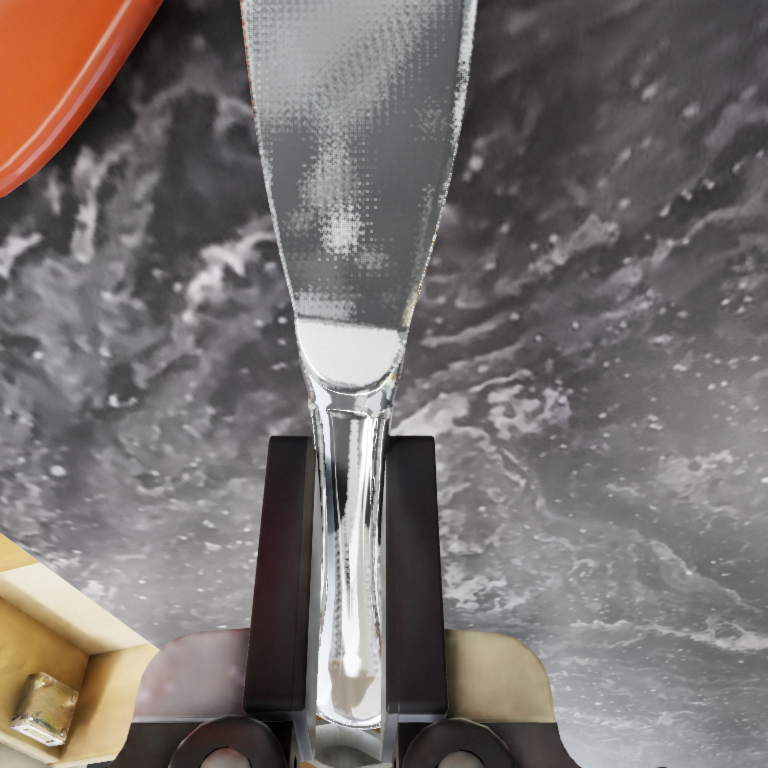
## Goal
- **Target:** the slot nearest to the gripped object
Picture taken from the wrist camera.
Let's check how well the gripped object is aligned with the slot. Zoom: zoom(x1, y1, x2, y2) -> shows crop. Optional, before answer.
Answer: zoom(230, 508, 490, 768)
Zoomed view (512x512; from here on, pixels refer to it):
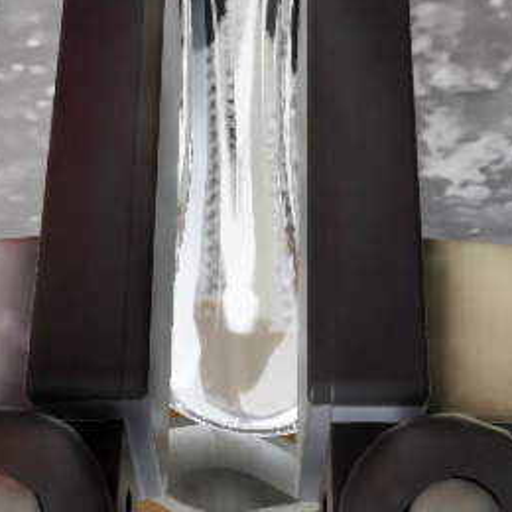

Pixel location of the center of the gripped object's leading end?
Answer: (240,419)

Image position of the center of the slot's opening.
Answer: (217,467)

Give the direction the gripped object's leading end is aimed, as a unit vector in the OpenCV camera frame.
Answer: [-0.02, 0.71, 0.70]

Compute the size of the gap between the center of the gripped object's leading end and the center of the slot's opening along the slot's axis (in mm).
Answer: 1.4 mm

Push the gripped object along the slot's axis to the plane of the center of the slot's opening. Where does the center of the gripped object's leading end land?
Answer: (240,424)

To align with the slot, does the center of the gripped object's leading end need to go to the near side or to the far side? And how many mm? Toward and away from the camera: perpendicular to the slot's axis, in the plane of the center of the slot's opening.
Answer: Near side, 4.4 mm

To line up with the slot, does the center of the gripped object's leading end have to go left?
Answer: Yes

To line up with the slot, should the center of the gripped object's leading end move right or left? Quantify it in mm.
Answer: Left, 3.3 mm

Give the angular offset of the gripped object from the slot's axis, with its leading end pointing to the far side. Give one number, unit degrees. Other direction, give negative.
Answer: 0

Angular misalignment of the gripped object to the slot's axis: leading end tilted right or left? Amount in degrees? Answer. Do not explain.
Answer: Left, 2°

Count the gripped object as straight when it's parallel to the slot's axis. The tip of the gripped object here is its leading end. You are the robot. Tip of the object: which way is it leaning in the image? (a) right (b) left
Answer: b
